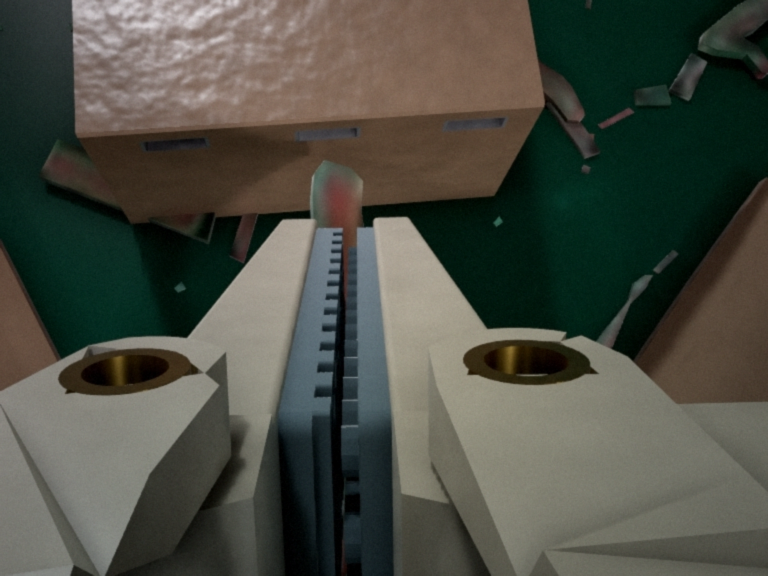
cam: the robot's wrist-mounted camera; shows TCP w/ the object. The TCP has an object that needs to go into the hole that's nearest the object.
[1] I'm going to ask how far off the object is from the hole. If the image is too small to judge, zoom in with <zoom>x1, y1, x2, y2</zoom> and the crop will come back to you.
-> <zoom>260, 70, 430, 240</zoom>
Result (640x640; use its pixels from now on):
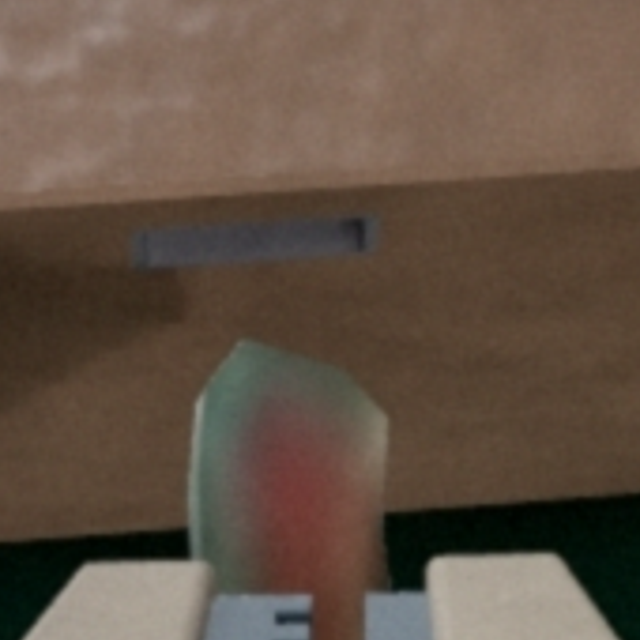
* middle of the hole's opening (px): (255, 242)
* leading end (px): (274, 349)
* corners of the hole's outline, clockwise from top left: (143, 231), (367, 216), (363, 252), (144, 267)
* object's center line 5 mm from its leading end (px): (285, 484)
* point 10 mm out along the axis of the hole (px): (281, 503)
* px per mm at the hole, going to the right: 27.9
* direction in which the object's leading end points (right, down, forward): [-0.09, -0.97, 0.23]
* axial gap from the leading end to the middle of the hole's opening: 5.3 mm
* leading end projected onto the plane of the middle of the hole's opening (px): (260, 209)
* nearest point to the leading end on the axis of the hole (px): (269, 379)

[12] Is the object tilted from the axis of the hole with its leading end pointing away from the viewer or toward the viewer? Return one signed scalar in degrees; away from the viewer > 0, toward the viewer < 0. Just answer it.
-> -1

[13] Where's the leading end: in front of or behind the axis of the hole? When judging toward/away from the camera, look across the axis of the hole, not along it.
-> in front

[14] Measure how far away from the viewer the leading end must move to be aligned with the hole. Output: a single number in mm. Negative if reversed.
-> 2.7

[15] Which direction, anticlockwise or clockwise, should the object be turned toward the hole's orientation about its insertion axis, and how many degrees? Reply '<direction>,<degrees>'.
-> anticlockwise,9

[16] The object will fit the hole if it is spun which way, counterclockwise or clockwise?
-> counterclockwise

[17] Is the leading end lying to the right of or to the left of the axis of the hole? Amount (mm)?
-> right, 0.3 mm

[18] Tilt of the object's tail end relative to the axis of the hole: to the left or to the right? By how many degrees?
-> left, 1°
